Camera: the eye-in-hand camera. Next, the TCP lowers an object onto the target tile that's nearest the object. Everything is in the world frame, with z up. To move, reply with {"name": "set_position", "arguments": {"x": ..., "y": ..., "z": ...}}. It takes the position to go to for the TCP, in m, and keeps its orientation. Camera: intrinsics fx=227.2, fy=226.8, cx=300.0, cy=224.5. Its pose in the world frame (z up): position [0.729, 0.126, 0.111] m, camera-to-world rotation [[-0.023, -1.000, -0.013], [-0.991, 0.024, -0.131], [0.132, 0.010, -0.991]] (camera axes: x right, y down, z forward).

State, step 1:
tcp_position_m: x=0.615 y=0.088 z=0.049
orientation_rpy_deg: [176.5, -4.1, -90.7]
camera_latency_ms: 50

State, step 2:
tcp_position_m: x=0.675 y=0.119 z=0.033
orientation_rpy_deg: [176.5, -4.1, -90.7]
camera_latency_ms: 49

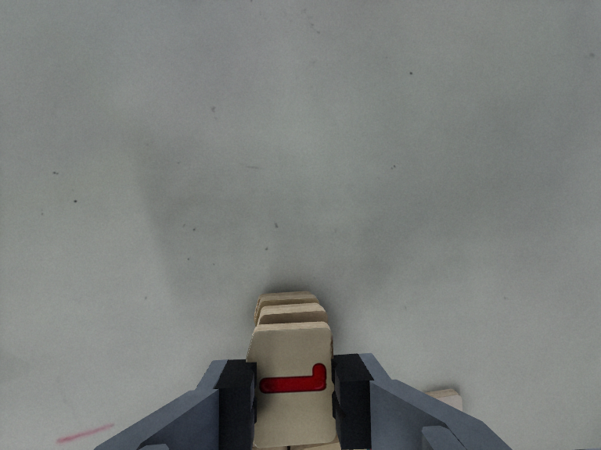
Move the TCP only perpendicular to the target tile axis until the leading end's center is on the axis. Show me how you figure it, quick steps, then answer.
Now at x=0.675 y=0.119 z=0.033
Move by x=0.000 y=-0.002 z=0.000
x: 0.675 + 0.000 = 0.675
y: 0.119 - 0.002 = 0.117
z: 0.033 + 0.000 = 0.033
Answer: {"name": "set_position", "arguments": {"x": 0.675, "y": 0.117, "z": 0.033}}
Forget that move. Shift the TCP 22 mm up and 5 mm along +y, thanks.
{"name": "set_position", "arguments": {"x": 0.675, "y": 0.124, "z": 0.055}}
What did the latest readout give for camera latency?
49 ms
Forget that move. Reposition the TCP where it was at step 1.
{"name": "set_position", "arguments": {"x": 0.615, "y": 0.088, "z": 0.049}}
